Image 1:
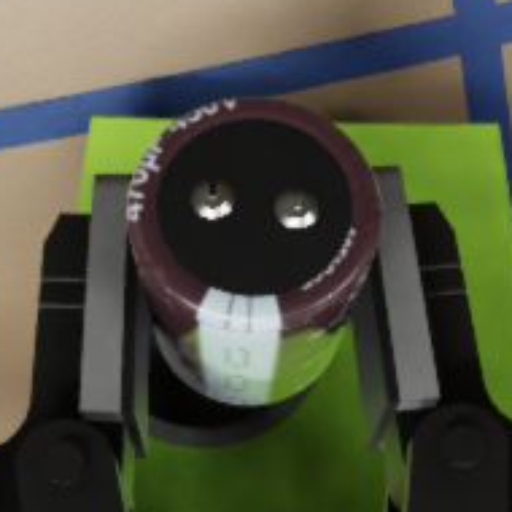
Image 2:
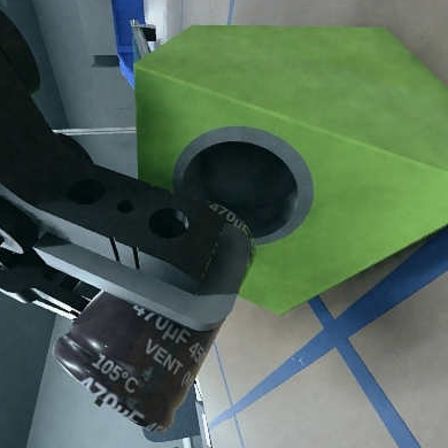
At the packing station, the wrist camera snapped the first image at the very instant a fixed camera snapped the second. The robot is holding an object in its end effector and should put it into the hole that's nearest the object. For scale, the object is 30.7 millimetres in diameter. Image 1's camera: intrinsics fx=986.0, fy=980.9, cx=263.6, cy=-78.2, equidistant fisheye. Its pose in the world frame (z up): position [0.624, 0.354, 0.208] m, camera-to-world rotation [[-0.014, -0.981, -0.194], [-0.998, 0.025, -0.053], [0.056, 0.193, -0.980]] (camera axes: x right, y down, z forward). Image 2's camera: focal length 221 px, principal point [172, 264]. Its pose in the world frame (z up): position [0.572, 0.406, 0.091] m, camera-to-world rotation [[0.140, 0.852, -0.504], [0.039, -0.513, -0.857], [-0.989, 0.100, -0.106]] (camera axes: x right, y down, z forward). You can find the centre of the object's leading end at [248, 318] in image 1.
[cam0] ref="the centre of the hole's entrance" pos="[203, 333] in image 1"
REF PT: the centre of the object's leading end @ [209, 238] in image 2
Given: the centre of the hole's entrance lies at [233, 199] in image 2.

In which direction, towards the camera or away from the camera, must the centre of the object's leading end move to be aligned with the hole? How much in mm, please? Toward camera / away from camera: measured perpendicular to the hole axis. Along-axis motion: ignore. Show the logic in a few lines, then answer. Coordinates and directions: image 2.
Image 2: leading end at [209, 238], hole at [233, 199]
Image 1: leading end at [248, 318], hole at [203, 333]
Let g be the gap along the axis, d the offset away from image 2's camera, and s the offset to the right in image 2
s ≈ -1.6 mm
In image 2 it looks 13.6 mm out along the axis: 0.65 g + 0.76 d + 0.01 s = 13.6
In image 1 it looks 7.5 mm across the axis (right is positive): 0.99 d + 0.14 s = 7.5
Solving: g = 11.8 mm, d = 7.8 mm
So: 7.8 mm towards
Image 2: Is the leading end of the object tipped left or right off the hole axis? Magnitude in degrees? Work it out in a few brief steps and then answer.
Leading end at [209, 238]
50 mm back along its center line: [108, 389]
If it were straight, that would be at [130, 404]
The difference has a component of 26.8 px left
At about 4.6 px/mm, that's 26.8 / 4.6 = 5.8 mm
Its rear end leans asin(5.8 / 50) = 7° that way, so its leading end points right
So: 7° right
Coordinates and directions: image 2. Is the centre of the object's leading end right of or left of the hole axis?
left
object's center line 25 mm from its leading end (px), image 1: [250, 271]
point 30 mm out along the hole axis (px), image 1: [197, 260]
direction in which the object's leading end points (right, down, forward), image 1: [-0.03, 0.63, 0.78]
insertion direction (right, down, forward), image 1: [-0.02, 0.72, 0.70]
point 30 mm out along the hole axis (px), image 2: [199, 273]
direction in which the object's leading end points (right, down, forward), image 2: [0.53, -0.72, 0.45]
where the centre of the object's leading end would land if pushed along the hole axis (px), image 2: [221, 213]
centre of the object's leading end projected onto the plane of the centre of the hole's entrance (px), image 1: [247, 343]
